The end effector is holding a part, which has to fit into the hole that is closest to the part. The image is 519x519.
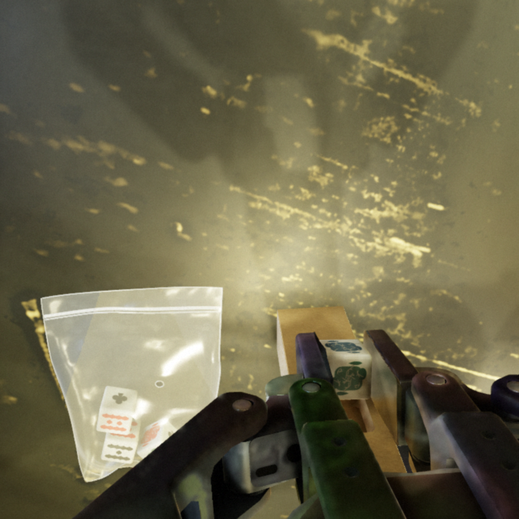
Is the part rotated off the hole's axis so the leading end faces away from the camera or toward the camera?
toward
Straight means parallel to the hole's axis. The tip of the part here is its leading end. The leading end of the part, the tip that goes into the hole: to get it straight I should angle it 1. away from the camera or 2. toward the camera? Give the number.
1
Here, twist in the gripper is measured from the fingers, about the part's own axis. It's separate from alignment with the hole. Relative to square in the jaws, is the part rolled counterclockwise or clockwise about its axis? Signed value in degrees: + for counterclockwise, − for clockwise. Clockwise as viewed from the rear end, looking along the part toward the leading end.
2
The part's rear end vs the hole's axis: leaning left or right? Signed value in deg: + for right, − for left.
-3
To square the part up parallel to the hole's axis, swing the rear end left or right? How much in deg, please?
right, 3 degrees
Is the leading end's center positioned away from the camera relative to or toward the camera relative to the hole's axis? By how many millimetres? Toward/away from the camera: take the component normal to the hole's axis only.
away, 2.0 mm
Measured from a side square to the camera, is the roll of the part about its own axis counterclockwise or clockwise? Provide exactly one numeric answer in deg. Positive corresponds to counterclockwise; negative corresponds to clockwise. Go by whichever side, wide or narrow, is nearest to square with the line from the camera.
14
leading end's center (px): (342, 390)
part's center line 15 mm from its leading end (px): (343, 349)
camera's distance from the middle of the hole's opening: 17.9 cm
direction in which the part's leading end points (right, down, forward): [-0.01, 0.98, 0.18]
